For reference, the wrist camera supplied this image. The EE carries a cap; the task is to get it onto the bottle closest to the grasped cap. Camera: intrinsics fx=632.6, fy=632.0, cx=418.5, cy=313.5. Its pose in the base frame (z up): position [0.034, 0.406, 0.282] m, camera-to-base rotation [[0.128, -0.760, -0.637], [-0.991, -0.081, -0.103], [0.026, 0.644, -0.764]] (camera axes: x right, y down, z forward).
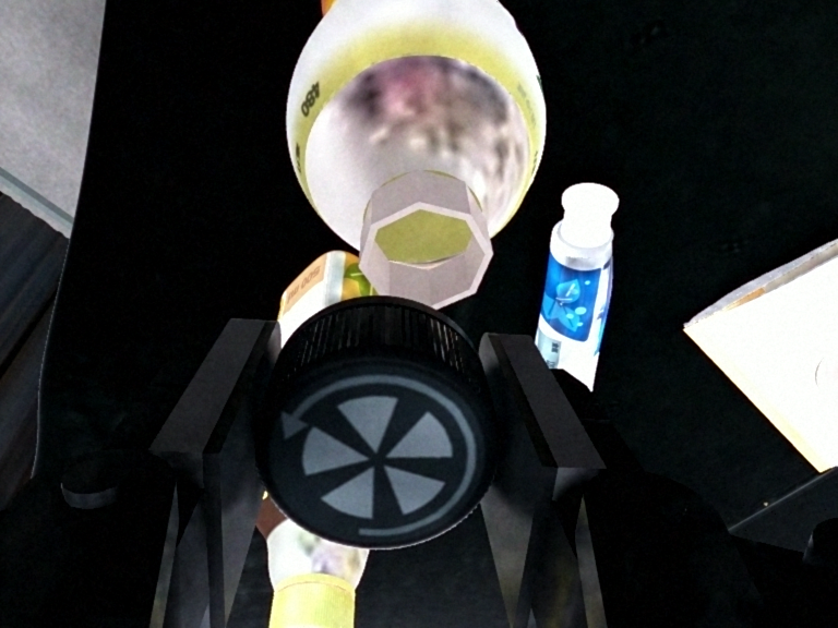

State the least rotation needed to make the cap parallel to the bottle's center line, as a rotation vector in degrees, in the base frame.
[1, -16, 0]

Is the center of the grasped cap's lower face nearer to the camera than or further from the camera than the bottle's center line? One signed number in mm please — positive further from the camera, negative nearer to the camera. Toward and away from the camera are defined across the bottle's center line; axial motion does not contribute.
-1.0

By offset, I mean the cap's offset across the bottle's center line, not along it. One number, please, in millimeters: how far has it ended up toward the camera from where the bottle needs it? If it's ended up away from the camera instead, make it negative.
+1.0 mm

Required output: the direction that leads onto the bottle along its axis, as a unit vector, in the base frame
[0.00, 0.00, -1.00]

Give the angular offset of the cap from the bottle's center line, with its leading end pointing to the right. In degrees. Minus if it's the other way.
-0.9

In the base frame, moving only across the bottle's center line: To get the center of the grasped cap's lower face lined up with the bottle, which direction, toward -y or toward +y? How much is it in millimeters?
-y, 8.2 mm

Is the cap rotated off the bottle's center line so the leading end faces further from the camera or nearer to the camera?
further

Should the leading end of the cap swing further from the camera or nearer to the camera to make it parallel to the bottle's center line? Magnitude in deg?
nearer, 16.1°

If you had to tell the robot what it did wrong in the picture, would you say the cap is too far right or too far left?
I'd say it's too far left.

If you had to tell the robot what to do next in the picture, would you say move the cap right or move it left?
I'd say move it right.

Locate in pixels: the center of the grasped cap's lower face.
[379, 393]

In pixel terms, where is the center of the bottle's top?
[425, 260]

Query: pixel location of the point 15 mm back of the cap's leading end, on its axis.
[377, 454]

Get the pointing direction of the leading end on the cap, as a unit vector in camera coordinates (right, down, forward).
[-0.04, -0.41, 0.91]

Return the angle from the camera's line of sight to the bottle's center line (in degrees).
35.4°

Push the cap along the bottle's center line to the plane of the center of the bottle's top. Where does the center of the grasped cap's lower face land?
[383, 257]

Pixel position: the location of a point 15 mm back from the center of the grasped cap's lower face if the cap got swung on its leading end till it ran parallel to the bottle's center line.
[377, 477]

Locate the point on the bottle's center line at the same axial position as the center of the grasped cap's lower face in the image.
[434, 396]

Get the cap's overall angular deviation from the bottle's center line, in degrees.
16.2°
